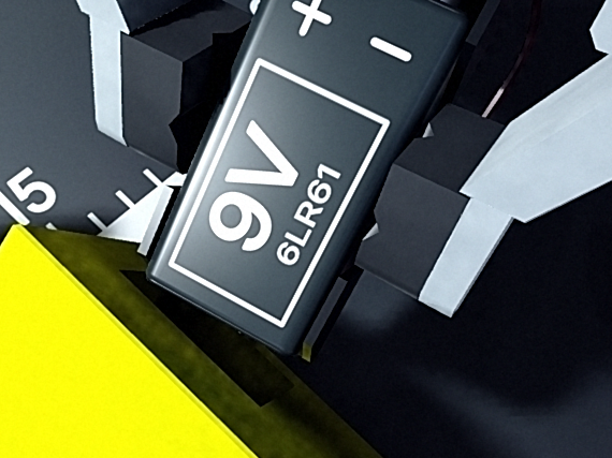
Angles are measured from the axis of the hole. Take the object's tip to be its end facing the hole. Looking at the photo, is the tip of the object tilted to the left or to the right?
To the right.
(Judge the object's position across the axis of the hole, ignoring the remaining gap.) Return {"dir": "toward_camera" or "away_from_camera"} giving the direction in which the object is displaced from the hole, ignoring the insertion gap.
{"dir": "toward_camera"}
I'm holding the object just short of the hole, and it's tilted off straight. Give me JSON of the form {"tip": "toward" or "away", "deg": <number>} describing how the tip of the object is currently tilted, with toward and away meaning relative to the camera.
{"tip": "toward", "deg": 3}
